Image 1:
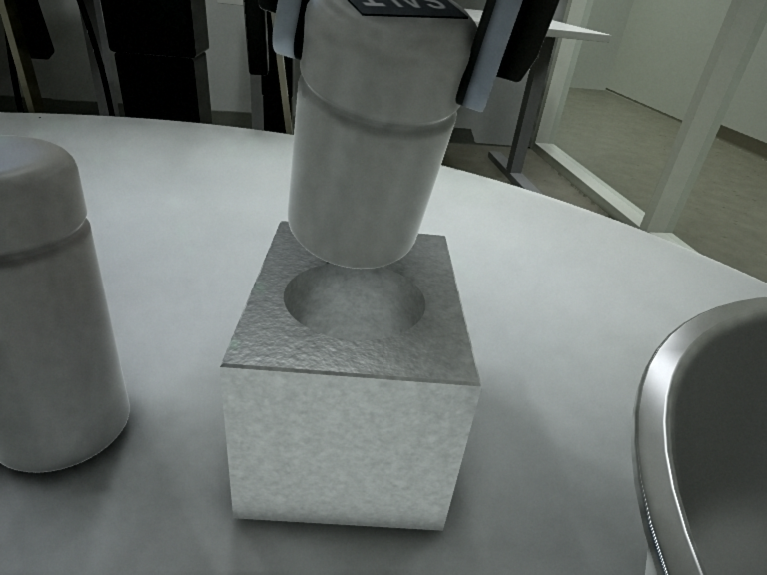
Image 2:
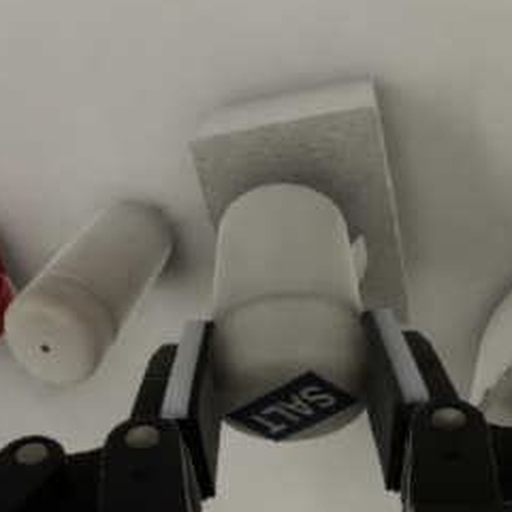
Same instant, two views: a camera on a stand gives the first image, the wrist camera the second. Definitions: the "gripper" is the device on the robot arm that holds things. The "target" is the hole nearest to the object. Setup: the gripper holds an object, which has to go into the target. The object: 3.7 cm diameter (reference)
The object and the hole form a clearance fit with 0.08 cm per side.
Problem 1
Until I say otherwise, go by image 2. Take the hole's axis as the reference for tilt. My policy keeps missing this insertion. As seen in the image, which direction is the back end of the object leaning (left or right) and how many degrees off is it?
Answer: Right, 12 degrees
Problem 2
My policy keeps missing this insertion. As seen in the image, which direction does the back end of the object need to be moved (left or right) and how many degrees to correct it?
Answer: Left, 12 degrees
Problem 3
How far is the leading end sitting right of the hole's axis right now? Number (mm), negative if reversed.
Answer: -9.1
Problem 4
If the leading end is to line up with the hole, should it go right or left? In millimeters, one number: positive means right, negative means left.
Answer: 9.1
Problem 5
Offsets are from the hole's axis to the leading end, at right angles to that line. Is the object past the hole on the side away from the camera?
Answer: No
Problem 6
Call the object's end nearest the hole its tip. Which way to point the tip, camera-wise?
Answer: Away from the camera.
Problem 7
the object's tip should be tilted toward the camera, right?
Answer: no
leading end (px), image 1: (352, 226)
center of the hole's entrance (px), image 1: (355, 296)
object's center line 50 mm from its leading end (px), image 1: (388, 50)
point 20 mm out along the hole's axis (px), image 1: (361, 230)
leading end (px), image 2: (282, 232)
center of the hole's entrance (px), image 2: (306, 257)
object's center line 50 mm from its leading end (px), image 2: (289, 371)
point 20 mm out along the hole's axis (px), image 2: (300, 290)
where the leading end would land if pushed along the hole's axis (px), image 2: (287, 213)
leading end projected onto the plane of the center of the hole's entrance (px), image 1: (349, 266)
